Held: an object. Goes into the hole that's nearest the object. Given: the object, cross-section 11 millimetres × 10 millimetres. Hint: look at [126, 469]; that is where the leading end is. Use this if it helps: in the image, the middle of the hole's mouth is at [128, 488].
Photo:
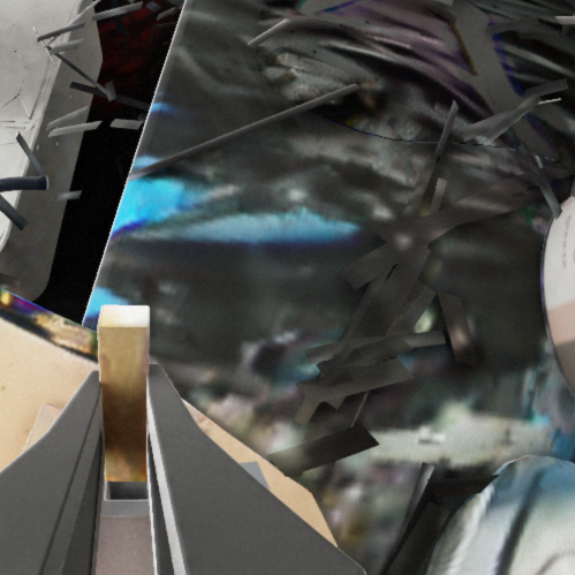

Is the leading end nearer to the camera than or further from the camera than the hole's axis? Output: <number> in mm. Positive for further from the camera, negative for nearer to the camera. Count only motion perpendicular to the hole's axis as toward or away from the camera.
-1.6
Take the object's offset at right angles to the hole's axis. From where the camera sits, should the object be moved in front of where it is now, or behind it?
behind
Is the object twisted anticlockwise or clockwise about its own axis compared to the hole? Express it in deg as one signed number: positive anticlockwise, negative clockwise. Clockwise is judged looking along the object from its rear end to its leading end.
-2.5
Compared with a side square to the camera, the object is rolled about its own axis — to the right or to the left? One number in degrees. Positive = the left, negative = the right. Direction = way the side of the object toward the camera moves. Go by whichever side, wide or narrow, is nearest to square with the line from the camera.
3.4
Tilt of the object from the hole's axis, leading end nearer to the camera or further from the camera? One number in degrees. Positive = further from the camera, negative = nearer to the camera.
11.7
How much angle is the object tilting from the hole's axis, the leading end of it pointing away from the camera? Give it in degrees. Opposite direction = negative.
11.7
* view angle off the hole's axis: 53.6°
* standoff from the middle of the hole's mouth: 7.9 mm
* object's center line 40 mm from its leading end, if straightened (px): [123, 332]
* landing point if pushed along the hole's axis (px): [127, 491]
